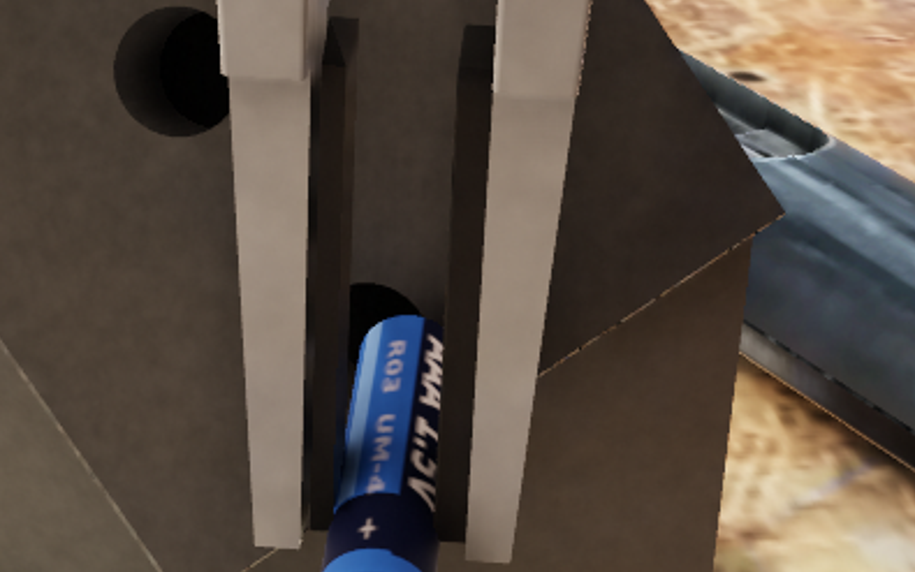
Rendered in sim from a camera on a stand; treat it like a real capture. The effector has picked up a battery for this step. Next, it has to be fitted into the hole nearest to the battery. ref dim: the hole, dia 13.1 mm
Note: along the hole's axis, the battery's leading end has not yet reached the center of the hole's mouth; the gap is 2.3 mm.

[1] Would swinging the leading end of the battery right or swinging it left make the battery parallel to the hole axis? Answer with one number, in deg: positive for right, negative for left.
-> -1
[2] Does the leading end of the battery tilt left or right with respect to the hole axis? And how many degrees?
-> Right, 1°
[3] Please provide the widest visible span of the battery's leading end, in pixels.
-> 101 px
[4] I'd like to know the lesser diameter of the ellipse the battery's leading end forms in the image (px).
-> 83 px
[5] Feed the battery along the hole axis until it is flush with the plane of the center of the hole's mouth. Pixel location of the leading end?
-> (412, 349)
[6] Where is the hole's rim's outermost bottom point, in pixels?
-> (366, 410)
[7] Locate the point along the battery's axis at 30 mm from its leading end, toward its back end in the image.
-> (384, 537)
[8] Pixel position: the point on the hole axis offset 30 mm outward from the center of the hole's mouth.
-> (335, 390)
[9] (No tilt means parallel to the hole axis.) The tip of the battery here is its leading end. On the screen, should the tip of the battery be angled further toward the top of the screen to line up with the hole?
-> No
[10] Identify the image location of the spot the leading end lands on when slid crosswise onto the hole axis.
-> (363, 349)
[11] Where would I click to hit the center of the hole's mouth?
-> (366, 346)
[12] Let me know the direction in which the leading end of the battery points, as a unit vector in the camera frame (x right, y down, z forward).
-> [0.06, -0.56, 0.83]
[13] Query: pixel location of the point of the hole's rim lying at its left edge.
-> (301, 346)
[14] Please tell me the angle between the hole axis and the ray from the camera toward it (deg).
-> 9°
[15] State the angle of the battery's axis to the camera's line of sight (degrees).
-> 34°
